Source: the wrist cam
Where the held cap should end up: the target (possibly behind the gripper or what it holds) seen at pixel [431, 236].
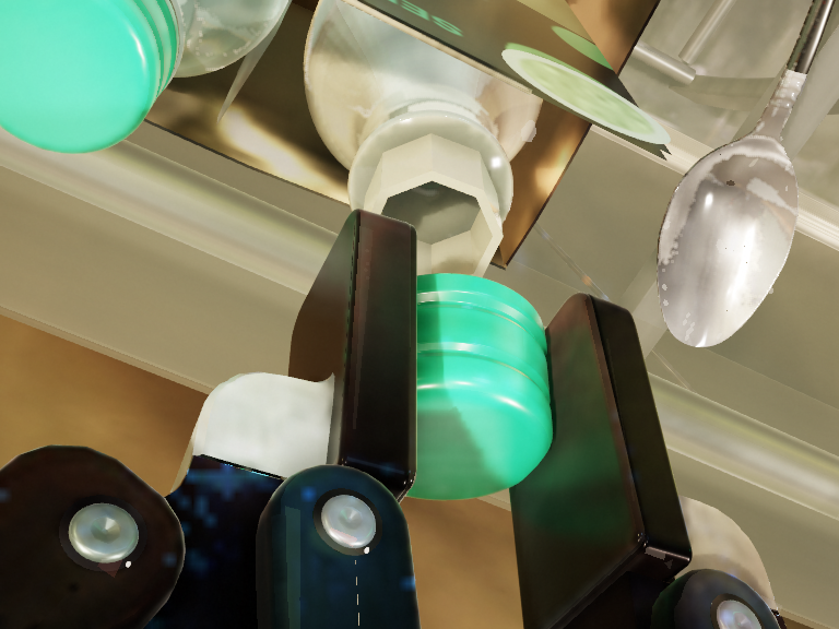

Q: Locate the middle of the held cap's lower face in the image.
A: (444,336)

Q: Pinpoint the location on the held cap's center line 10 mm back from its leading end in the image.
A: (443,401)

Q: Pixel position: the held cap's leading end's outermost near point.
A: (440,268)

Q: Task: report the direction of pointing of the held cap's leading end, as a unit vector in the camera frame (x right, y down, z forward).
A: [0.03, -0.76, 0.65]

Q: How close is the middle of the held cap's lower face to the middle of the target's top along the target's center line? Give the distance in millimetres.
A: 22.0 mm

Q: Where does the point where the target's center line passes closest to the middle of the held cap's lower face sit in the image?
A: (434,319)

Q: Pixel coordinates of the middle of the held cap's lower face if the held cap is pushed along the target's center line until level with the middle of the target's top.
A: (440,252)

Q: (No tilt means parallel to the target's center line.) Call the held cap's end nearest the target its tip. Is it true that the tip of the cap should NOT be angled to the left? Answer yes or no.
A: no

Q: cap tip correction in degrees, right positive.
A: -2.7

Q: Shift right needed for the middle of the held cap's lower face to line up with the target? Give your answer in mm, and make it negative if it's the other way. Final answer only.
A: -1.2

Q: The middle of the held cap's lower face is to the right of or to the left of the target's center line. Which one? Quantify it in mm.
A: 1.2 mm right

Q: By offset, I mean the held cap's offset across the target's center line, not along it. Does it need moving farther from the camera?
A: No.

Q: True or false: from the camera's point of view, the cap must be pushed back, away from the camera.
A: False

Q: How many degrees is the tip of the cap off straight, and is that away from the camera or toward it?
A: 17.3°, toward the camera

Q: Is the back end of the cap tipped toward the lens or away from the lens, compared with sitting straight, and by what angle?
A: Away from the lens, 17.3°
